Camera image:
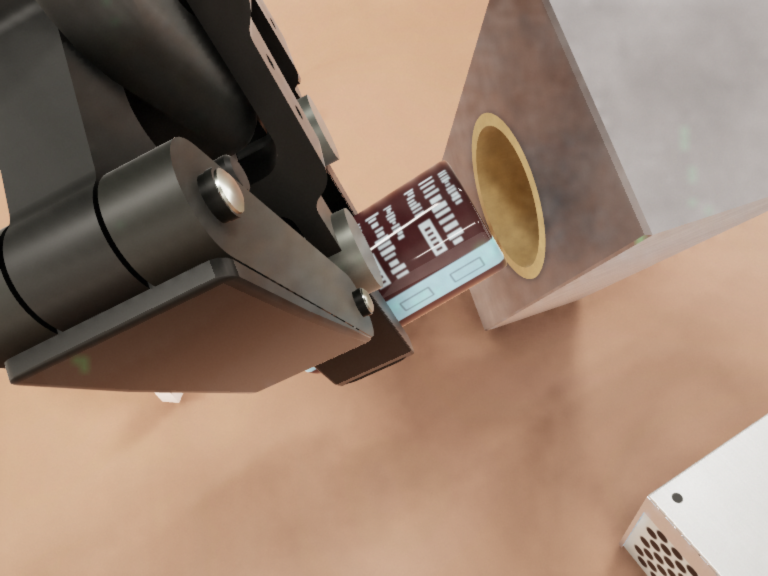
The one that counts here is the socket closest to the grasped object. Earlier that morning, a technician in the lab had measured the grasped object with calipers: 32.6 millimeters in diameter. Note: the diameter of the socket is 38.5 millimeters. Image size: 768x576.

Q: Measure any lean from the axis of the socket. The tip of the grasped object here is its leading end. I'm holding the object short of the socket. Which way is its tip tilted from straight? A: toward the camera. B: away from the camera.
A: A
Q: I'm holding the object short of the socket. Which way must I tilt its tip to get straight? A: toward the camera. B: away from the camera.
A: B
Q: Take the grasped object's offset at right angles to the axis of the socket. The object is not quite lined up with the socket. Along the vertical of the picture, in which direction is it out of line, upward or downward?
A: Downward
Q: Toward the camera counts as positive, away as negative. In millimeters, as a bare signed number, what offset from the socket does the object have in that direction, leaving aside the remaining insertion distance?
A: 1.4
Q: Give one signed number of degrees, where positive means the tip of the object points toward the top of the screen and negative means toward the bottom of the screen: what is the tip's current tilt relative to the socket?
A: 14
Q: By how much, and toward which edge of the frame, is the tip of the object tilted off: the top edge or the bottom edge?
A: 14° toward the top edge
